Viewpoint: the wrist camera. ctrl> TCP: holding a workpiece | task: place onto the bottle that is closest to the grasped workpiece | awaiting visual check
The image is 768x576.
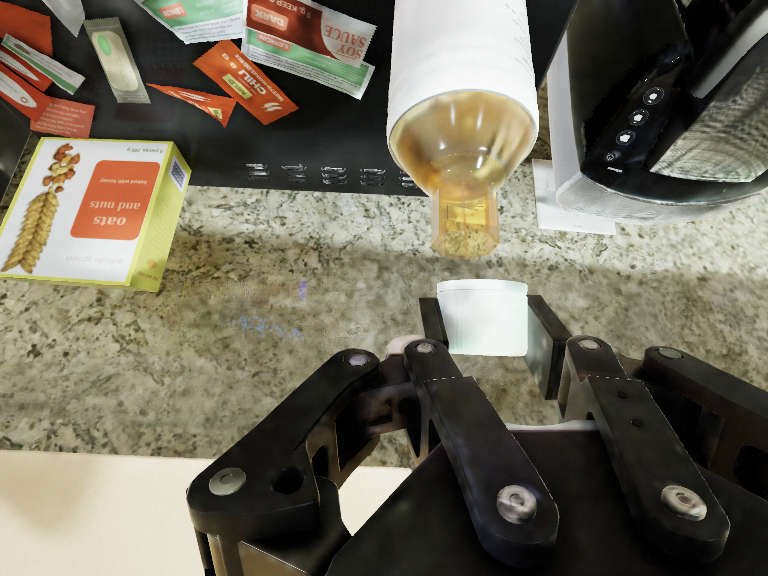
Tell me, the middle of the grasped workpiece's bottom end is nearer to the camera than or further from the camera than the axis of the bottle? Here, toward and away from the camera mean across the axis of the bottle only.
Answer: Nearer

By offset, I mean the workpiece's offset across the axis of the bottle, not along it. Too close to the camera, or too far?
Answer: Too close.

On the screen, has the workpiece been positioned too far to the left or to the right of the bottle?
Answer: It has been positioned too far to the right.

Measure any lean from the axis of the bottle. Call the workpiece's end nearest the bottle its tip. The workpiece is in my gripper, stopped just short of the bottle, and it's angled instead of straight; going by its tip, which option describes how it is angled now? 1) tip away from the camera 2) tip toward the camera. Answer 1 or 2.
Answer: 2

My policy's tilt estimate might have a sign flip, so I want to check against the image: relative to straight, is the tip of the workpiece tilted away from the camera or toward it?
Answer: The tip is tilted toward the camera.

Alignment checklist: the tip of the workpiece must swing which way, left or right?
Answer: left

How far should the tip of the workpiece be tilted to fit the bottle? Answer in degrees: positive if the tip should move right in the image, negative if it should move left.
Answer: -3°
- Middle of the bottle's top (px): (464,245)
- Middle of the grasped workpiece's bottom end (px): (481,284)
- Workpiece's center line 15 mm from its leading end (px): (480,326)
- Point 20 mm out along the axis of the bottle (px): (466,291)
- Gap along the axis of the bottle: 21 mm
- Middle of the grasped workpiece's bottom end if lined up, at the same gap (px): (466,293)
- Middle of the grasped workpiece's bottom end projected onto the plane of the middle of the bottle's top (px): (478,234)
